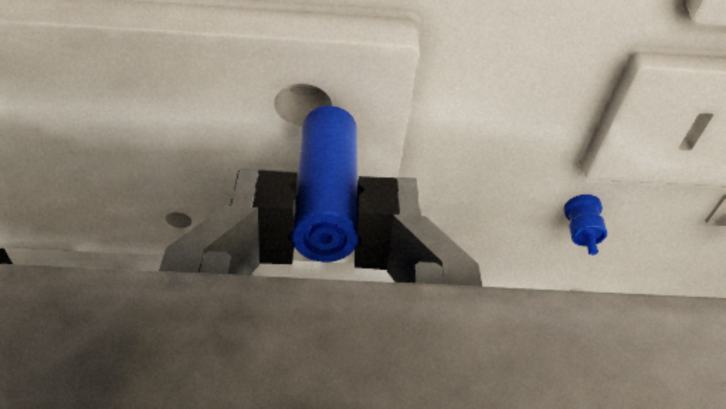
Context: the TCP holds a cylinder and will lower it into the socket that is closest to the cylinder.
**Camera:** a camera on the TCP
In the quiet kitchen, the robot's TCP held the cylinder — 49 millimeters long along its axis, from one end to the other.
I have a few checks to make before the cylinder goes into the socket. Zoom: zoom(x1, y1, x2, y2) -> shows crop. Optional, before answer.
zoom(160, 70, 440, 350)
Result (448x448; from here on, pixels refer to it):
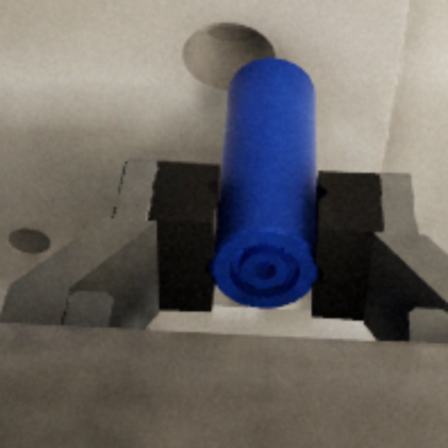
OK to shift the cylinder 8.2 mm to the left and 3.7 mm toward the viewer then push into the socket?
No. Swing the cylinder's back end 13 deg away from the viewer, pivoting on its leading end. Then make that move, and guide it straight in.
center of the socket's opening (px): (229, 58)
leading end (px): (271, 94)
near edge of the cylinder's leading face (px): (274, 56)
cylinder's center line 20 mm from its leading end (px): (269, 157)
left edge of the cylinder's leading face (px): (227, 91)
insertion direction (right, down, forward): [0.00, -0.78, 0.63]
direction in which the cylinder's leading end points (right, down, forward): [-0.01, -0.62, 0.79]
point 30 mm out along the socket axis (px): (219, 183)
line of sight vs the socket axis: 44 deg
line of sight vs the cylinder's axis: 32 deg
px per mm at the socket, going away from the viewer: 4.0
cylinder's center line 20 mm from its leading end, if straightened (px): (267, 177)
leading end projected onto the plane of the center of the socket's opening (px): (272, 76)
